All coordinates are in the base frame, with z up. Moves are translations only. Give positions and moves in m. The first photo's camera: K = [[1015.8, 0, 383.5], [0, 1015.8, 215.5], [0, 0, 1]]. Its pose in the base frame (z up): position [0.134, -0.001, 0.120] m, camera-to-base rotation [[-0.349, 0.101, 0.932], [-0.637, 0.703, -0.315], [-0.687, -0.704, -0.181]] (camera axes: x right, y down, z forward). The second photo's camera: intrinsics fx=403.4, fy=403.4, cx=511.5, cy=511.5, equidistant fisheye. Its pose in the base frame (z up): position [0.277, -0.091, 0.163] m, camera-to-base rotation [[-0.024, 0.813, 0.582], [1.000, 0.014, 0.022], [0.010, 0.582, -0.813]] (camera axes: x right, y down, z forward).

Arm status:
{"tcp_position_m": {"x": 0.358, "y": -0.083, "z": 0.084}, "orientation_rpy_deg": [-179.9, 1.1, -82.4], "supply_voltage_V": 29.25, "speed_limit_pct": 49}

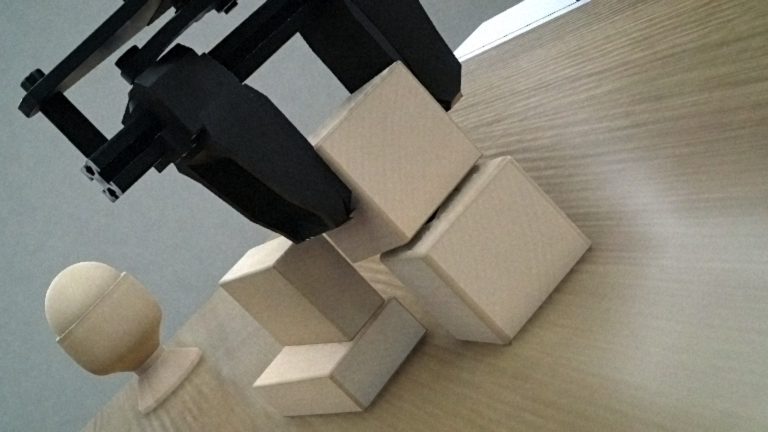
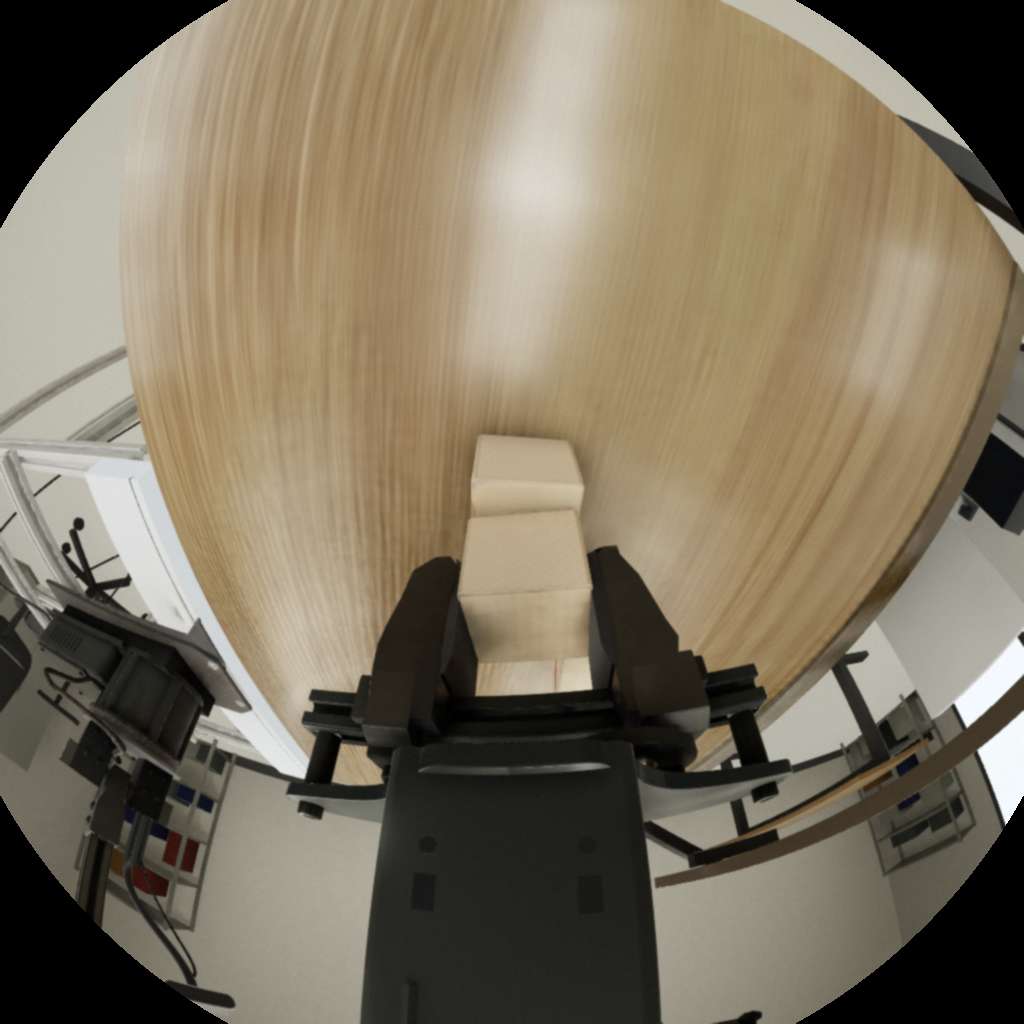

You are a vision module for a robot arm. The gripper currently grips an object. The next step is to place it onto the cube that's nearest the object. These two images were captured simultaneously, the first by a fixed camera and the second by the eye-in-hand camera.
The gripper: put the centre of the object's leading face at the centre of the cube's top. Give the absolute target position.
{"x": 0.349, "y": -0.084, "z": 0.083}
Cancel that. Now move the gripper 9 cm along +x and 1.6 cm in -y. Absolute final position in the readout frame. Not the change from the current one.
{"x": 0.448, "y": -0.099, "z": 0.084}
